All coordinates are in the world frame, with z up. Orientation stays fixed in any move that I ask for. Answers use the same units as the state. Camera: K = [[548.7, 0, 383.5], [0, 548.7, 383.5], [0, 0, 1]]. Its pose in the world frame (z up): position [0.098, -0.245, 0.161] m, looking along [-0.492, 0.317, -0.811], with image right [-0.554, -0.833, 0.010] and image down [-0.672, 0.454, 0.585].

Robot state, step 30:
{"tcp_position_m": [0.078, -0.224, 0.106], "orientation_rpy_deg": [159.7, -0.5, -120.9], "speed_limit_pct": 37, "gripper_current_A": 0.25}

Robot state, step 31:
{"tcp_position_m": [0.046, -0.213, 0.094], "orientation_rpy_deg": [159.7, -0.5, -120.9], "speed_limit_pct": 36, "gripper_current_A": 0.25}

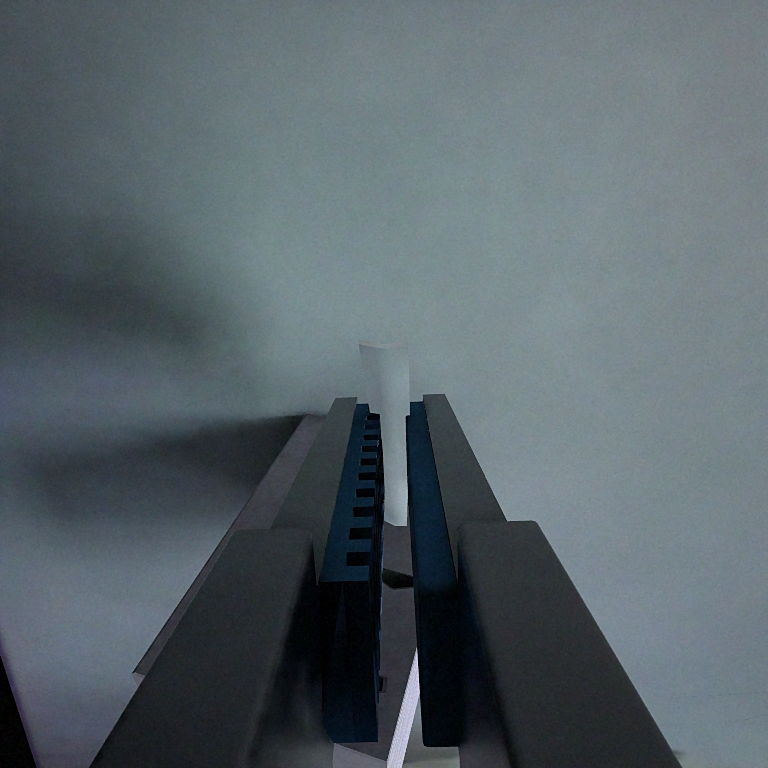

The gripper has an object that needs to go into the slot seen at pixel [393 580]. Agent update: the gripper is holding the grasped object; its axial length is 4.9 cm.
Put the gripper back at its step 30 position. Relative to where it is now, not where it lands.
[0.032, -0.011, 0.012]
